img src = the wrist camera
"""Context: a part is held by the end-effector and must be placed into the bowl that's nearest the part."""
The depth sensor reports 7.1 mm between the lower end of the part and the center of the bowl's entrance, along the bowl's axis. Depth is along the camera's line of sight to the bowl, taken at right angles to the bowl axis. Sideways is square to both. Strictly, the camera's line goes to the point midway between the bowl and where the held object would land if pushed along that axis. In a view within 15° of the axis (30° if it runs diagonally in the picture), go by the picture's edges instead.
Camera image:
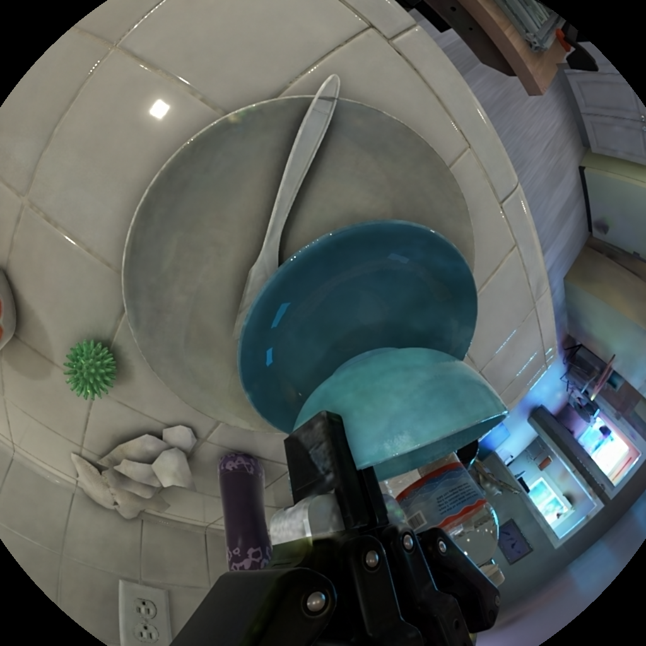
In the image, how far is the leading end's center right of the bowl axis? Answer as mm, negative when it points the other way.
-7.2

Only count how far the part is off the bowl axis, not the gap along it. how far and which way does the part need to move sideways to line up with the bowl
7.2 mm right

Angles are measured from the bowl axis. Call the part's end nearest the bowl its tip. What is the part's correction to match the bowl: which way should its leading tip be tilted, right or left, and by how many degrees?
Left, 11 degrees

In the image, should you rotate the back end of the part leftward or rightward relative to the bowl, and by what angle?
Rightward, 11°

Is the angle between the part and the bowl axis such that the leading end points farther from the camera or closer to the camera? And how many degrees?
14° closer

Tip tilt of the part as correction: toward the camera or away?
As correction, the tip should be tilted 14° away from the camera.
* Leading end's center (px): [369, 371]
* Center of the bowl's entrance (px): [376, 357]
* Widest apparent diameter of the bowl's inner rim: 252 px
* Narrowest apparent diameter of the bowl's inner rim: 192 px
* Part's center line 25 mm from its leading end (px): [385, 414]
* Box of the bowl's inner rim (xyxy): [241, 224, 475, 439]
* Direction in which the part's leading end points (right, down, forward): [-0.22, -0.73, 0.65]
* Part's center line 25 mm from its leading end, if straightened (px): [390, 405]
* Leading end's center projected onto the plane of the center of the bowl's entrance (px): [364, 363]
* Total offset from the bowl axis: 7.4 mm
